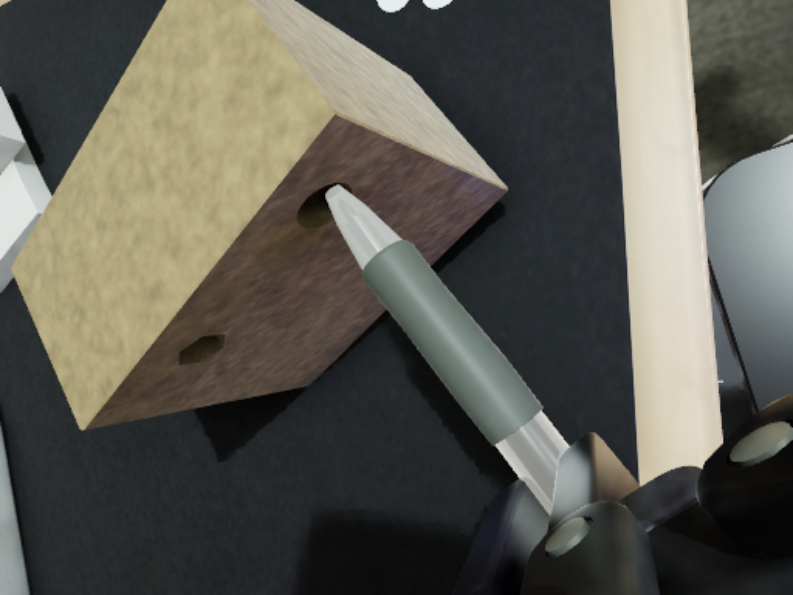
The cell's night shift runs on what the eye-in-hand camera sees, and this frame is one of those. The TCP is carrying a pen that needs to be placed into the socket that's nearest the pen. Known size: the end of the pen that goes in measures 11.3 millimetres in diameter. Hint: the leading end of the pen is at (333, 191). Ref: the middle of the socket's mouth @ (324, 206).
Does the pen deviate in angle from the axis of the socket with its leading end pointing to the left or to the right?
Left
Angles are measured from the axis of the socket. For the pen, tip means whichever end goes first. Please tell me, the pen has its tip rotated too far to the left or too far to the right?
Too far to the left.
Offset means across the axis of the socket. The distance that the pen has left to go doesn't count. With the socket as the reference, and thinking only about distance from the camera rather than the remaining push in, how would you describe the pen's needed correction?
Further from the camera
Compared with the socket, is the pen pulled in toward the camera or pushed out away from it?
Pulled in
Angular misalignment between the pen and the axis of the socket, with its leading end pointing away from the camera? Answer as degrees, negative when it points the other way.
-6
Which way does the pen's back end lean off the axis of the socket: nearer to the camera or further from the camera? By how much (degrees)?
6 degrees further
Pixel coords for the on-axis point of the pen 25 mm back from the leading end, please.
(410, 291)
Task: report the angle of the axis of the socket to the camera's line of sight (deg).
59
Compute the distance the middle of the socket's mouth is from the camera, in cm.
11.7 cm
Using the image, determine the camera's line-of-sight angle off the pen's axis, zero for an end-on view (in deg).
64
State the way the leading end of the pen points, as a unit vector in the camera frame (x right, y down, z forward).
[-0.59, -0.77, 0.24]
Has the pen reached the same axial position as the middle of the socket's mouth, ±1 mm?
Yes
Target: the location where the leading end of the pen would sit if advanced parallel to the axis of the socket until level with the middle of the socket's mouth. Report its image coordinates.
(331, 190)
